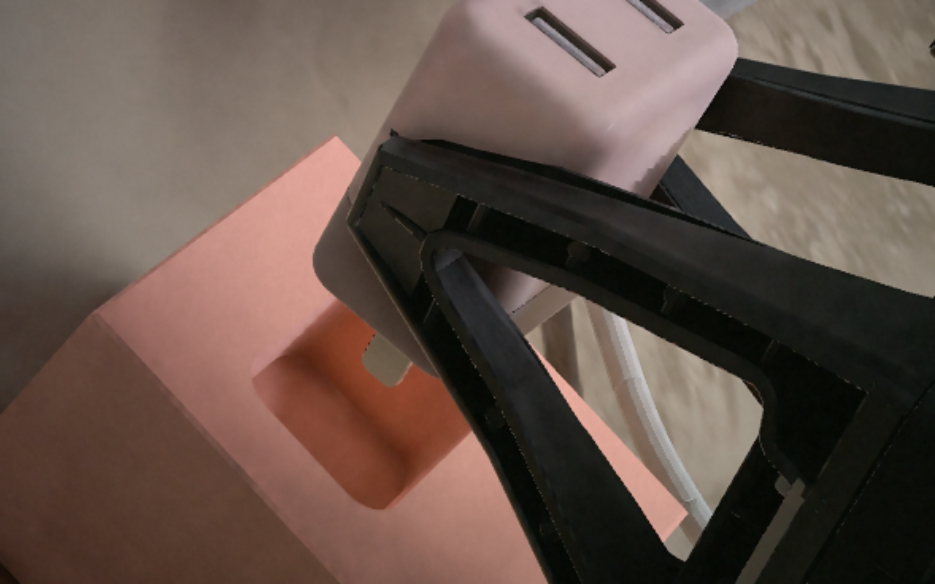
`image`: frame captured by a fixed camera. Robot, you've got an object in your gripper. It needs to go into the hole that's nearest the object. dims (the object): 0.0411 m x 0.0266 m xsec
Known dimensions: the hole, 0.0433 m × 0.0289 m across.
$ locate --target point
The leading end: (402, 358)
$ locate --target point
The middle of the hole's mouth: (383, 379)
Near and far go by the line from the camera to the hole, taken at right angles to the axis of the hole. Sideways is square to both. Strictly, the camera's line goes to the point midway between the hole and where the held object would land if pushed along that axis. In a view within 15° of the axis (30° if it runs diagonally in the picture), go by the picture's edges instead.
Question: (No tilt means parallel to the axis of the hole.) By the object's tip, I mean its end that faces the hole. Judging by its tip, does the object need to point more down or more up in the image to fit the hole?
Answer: up

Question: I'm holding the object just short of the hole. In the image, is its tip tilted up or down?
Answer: Down

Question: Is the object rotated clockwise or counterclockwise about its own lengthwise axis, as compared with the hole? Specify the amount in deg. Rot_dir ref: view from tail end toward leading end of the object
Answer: 4° clockwise

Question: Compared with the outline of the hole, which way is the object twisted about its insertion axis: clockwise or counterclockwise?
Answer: It's twisted clockwise.

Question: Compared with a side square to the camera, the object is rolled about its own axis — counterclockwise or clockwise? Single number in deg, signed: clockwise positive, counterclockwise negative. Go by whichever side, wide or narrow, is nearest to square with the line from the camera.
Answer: 15

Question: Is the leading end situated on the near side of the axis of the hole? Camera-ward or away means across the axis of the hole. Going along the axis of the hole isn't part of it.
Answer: Yes

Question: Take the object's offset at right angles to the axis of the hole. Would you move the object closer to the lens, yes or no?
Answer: No

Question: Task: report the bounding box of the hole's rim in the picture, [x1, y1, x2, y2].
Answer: [235, 246, 519, 524]

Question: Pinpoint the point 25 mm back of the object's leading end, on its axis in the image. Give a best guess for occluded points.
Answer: (479, 229)

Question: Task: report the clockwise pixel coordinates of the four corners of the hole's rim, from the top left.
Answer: (235, 373), (390, 246), (519, 384), (376, 524)

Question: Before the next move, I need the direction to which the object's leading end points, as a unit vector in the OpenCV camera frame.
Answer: [-0.42, 0.69, 0.58]

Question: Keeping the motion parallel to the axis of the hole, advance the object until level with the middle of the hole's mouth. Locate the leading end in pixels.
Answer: (312, 445)
